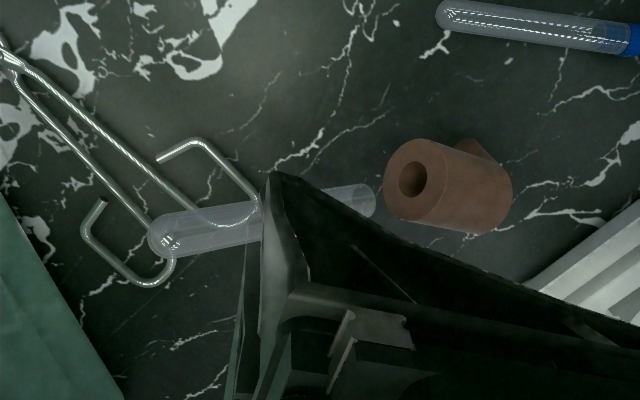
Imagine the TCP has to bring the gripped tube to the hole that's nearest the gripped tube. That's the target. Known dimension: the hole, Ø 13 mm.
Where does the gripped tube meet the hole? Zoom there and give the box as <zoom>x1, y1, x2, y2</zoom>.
<zoom>270, 130, 430, 290</zoom>
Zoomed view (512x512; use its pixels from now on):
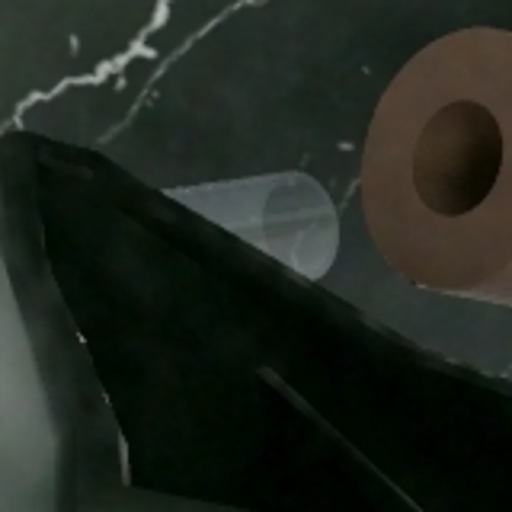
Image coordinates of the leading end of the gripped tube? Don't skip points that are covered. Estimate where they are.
(297, 226)
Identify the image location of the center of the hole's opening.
(456, 158)
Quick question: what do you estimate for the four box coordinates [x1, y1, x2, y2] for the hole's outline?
[412, 100, 503, 216]
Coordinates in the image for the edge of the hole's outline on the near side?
(500, 167)
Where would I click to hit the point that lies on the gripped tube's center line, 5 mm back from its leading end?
(264, 232)
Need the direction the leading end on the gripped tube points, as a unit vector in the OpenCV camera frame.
[0.75, -0.13, 0.65]
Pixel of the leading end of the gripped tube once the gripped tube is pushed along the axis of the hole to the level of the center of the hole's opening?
(392, 246)
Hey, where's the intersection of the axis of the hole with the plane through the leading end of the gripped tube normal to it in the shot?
(361, 132)
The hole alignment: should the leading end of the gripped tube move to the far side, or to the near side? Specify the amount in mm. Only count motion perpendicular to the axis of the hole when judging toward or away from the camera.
6.3 mm to the near side
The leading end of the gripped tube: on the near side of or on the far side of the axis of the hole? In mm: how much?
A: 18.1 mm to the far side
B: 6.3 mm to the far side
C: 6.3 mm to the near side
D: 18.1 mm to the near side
B
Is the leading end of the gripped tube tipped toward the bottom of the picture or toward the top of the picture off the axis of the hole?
Up
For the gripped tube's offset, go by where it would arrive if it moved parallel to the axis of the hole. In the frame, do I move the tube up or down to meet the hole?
up
